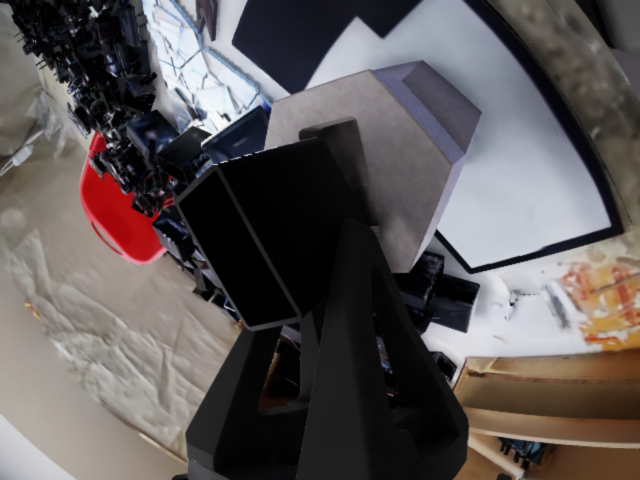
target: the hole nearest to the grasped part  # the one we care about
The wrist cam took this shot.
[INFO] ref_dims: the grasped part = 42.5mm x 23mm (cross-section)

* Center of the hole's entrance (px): [338, 181]
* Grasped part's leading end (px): [326, 199]
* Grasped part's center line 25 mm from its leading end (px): [288, 221]
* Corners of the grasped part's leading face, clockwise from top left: [278, 162], [322, 133], [378, 239], [329, 257]
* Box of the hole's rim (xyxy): [297, 114, 380, 240]
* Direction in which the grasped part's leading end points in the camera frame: [0.48, -0.38, 0.79]
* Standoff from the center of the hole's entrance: 3 mm
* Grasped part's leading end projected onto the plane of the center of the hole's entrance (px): [330, 197]
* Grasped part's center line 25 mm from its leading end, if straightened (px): [286, 217]
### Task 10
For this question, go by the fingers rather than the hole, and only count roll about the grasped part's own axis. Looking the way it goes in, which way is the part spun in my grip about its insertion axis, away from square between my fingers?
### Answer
Counterclockwise
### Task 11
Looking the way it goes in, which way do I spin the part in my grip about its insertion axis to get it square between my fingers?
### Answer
Clockwise
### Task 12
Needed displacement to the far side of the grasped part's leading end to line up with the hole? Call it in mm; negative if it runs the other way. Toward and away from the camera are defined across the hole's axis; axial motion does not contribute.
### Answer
-6
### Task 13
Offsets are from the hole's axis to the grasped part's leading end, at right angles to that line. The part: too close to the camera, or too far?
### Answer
Too far
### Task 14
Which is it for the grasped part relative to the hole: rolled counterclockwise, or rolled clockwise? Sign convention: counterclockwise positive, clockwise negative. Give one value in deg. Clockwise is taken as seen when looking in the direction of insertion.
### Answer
16
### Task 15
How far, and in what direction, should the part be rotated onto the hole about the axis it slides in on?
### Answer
16 degrees clockwise
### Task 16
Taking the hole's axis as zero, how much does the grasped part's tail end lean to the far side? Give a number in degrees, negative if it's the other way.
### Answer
-1
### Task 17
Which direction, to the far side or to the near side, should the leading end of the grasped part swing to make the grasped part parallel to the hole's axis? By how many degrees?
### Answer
Near side, 1 degree
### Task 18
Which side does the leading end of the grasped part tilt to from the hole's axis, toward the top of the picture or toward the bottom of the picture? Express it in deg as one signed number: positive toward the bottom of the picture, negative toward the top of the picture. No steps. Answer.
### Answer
-4
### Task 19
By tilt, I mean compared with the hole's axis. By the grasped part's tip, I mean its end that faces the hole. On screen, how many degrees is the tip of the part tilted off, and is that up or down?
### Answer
4°, up
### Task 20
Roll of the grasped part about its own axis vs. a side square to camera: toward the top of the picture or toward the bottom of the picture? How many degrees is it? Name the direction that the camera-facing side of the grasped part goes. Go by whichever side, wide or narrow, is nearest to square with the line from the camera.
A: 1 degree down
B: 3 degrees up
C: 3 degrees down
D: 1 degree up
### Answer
C
